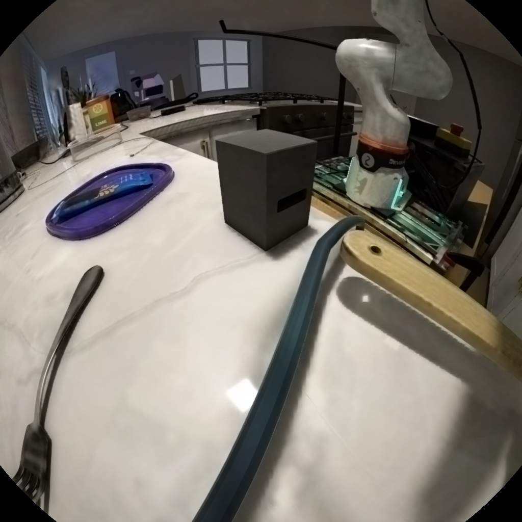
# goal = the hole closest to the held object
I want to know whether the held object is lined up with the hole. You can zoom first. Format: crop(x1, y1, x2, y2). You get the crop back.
crop(200, 50, 520, 370)
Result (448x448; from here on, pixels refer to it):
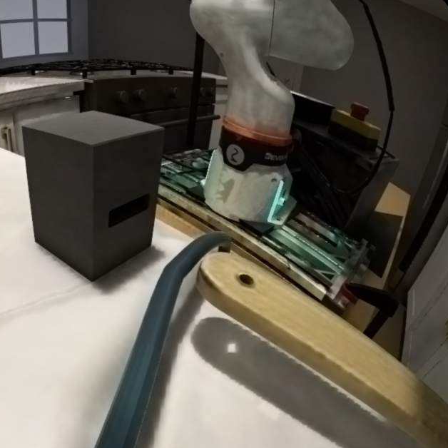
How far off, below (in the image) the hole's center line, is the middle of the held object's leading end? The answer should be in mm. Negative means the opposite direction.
6.1
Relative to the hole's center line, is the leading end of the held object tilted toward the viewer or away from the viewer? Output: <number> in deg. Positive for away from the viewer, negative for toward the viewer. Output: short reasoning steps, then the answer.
If it were straight, the held object would be seen about 72° from end-on
It's seen about 77° from end-on
Its tail end leans 77 - 72 = 5° away from the viewer, so its leading end points toward the viewer
Answer: -5
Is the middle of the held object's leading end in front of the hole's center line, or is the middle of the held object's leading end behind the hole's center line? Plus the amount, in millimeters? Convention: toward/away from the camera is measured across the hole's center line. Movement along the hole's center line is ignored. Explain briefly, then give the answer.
Leading end at (202, 264), hole at (130, 209)
Gap along the axis ≈ 46.4 mm
Pushed straight in, it lands at (116, 217)
Its miss has a component of 8.4 px toward the viewer
Scale that way ≈ 1.2 px/mm
Offset = 8.4 / 1.2 = 7.0 mm
Answer: in front, 7.0 mm
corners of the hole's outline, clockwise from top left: (108, 211), (150, 192), (148, 208), (108, 228)
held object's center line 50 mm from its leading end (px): (311, 331)
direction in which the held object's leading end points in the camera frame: [-0.72, -0.50, 0.48]
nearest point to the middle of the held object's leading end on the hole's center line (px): (213, 253)
